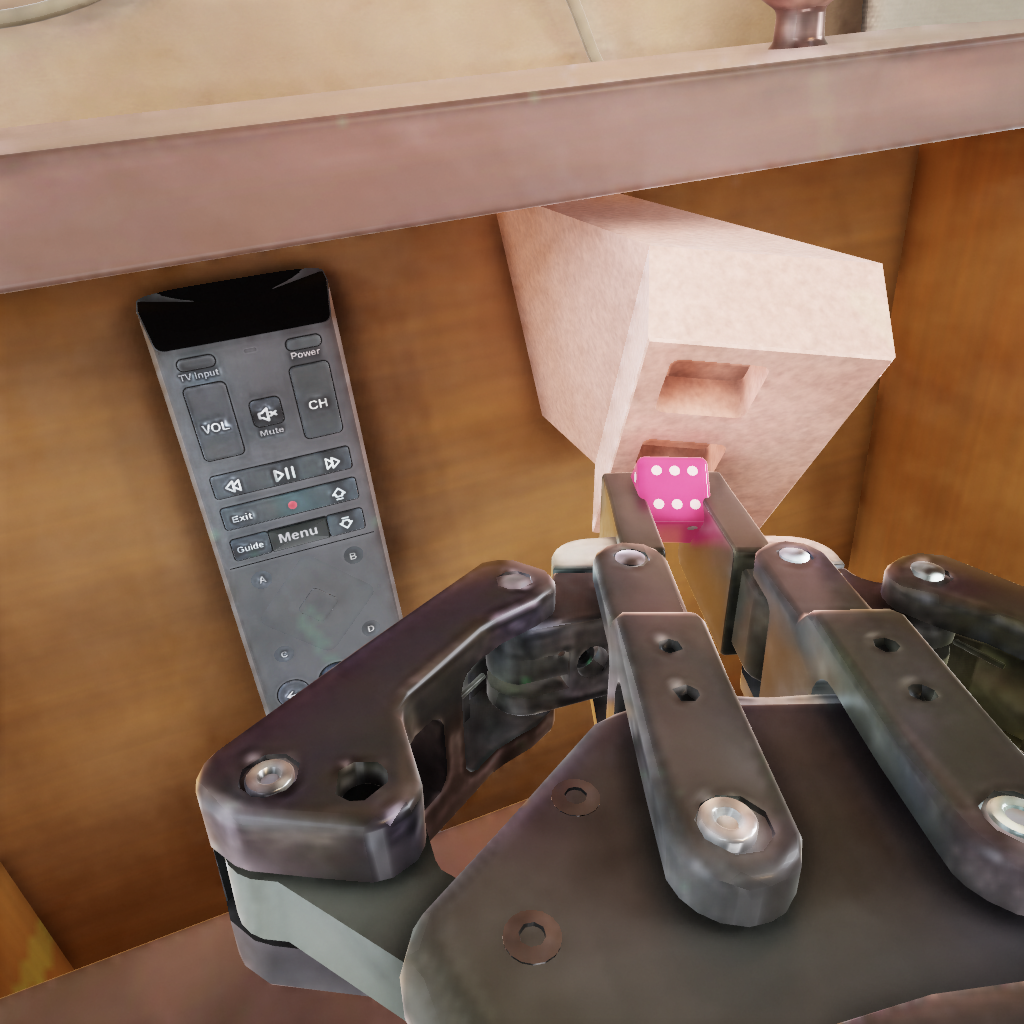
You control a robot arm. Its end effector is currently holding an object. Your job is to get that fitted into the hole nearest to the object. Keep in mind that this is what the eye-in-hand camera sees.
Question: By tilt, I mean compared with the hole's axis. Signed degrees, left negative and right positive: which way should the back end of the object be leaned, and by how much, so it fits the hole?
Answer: -4°
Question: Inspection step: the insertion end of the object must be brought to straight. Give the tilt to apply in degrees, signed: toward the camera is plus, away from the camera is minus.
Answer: -4°
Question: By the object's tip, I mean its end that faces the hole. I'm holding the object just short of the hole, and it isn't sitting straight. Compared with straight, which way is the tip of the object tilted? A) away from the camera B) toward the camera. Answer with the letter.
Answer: B
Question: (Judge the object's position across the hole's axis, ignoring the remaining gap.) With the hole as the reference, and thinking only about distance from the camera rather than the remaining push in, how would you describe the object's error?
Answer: Closer to the camera than the target
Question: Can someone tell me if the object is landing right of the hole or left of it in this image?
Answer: It's landing left of it.
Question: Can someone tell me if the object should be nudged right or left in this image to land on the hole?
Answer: It should be nudged right.
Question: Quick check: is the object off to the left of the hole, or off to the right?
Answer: It's off to the left.
